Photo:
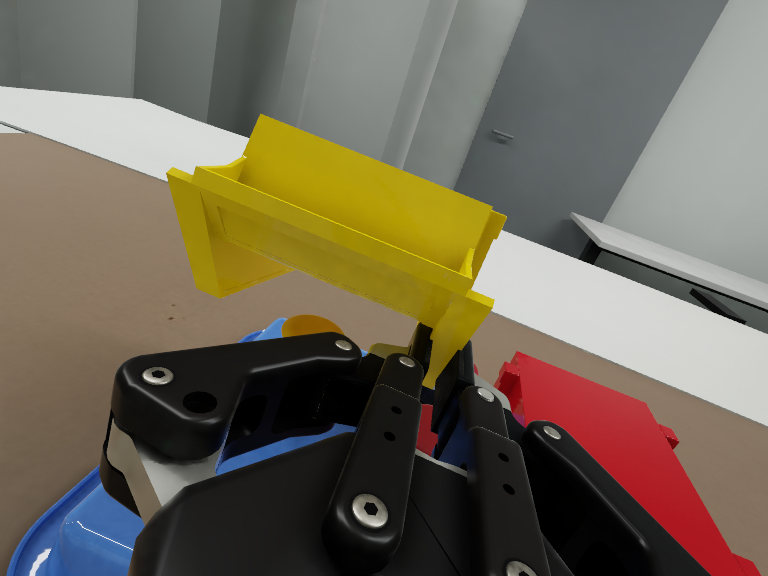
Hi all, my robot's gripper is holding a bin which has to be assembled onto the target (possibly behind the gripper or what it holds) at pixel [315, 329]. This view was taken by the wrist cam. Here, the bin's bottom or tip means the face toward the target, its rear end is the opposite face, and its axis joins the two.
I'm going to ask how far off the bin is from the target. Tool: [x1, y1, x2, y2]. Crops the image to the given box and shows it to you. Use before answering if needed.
[90, 140, 480, 530]
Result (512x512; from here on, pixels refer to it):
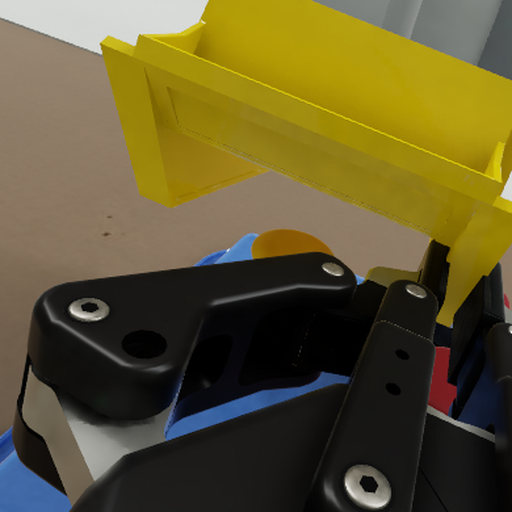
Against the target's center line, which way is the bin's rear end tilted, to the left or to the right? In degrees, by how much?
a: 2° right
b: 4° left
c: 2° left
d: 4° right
d
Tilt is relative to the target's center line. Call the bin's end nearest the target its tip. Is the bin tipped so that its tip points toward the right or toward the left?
Its tip points toward the left.
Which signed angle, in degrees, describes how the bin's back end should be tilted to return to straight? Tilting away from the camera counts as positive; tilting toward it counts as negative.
-12°
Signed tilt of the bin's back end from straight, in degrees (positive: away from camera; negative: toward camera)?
+12°
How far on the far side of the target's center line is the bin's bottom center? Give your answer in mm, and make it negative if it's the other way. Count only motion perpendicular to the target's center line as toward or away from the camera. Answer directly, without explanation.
-0.2
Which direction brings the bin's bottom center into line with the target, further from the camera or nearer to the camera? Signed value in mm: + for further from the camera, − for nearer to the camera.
+0.2
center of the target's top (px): (295, 248)
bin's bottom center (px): (338, 214)
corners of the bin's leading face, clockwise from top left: (137, 195), (278, 153), (451, 225), (449, 329)
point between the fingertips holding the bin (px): (453, 278)
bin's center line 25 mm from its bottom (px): (357, 164)
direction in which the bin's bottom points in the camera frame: [-0.37, 0.91, 0.21]
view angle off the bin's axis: 74°
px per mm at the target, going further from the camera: 1.2
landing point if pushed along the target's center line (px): (324, 257)
